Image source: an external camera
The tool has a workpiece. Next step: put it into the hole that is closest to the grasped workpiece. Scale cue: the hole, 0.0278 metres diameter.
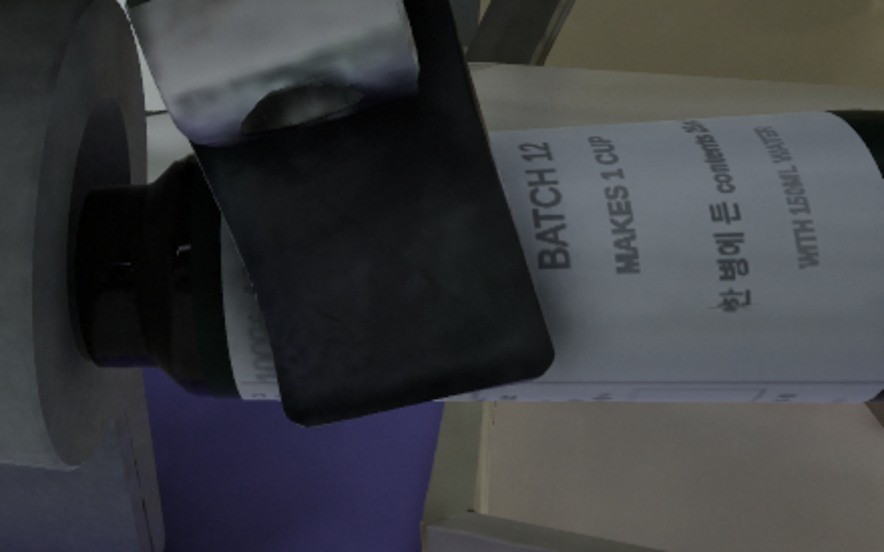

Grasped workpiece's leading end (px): (102, 276)
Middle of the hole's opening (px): (102, 226)
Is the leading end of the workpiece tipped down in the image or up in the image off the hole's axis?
Down
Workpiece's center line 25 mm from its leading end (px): (355, 268)
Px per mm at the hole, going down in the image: 9.5
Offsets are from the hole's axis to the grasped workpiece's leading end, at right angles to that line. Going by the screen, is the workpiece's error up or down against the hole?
The error is down on the screen.
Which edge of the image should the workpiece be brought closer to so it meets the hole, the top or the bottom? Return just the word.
top
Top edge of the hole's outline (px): (112, 96)
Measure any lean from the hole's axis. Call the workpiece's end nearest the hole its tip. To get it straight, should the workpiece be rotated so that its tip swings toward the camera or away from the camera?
Toward the camera
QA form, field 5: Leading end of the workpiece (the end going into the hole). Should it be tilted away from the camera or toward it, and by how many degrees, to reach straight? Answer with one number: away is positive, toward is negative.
-3°
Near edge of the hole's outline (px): (68, 220)
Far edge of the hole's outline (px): (129, 231)
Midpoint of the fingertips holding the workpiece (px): (411, 306)
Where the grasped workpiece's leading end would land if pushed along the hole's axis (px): (91, 275)
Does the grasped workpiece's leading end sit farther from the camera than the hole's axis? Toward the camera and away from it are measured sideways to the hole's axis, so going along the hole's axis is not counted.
No
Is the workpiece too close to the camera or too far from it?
Too close
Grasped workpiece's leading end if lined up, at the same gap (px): (113, 227)
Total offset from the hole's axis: 6.0 mm
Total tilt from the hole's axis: 7°
